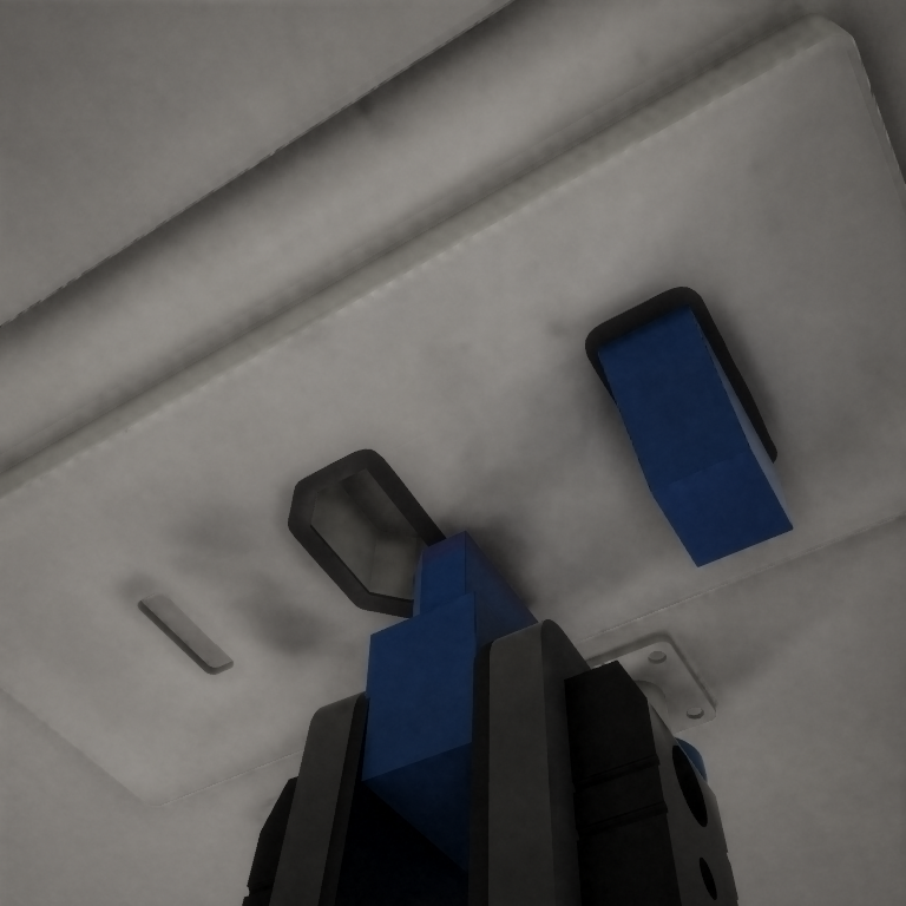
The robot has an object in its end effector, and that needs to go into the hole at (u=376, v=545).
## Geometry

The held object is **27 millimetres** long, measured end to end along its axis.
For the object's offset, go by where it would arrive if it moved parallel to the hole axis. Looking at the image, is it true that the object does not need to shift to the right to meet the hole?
Yes

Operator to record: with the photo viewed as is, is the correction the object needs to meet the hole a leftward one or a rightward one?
Leftward

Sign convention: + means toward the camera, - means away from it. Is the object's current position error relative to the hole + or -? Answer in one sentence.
The error is -.

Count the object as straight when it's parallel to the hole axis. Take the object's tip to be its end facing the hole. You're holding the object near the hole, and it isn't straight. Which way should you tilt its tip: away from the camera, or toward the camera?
away

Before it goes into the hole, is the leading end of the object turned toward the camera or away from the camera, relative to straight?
toward

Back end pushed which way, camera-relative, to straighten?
Toward the camera.
